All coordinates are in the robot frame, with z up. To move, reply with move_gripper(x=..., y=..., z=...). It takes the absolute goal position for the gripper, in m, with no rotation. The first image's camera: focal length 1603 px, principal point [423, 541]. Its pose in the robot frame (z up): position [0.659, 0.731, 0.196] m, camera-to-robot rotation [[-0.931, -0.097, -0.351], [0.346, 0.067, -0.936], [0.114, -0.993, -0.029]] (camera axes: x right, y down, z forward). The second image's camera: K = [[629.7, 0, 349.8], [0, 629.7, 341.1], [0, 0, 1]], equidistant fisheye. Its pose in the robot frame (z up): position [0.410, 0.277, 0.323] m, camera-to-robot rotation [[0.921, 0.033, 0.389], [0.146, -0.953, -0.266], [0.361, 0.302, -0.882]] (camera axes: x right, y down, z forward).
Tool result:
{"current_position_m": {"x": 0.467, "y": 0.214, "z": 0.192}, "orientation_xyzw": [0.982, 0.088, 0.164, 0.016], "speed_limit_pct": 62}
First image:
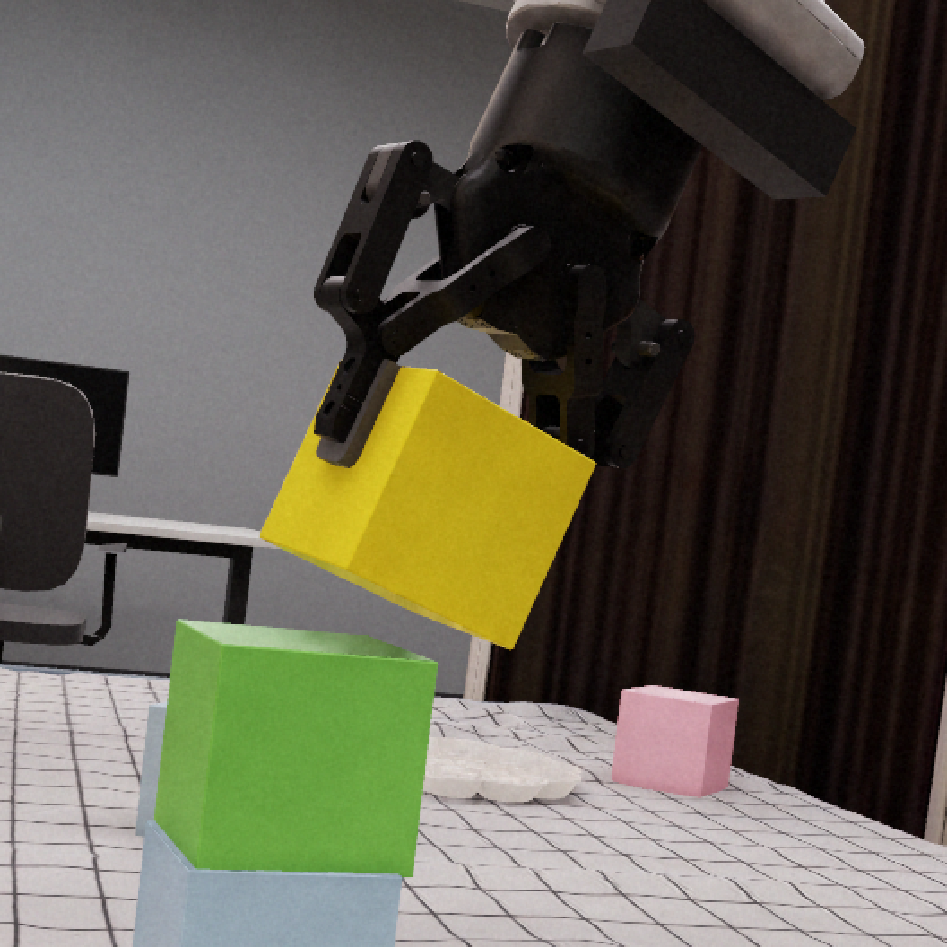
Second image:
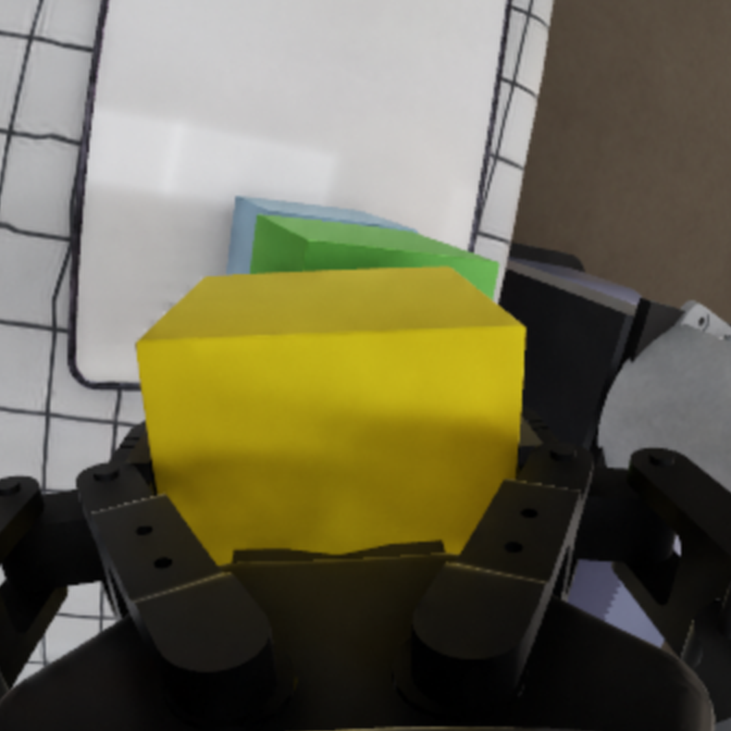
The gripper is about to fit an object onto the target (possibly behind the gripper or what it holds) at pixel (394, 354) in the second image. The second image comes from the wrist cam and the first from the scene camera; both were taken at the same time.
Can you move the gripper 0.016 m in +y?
move_gripper(x=0.467, y=0.230, z=0.192)

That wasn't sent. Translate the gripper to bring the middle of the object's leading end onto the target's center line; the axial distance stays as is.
move_gripper(x=0.495, y=0.219, z=0.192)
